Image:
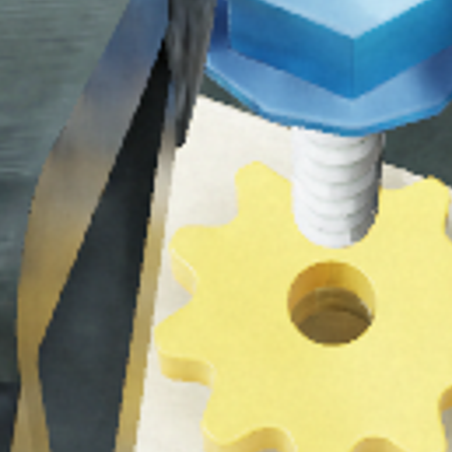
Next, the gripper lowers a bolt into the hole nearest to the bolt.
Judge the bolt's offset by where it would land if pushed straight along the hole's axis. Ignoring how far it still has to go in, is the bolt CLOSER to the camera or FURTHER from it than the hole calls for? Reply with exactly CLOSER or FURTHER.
CLOSER

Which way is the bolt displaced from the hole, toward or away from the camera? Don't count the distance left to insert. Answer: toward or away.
toward
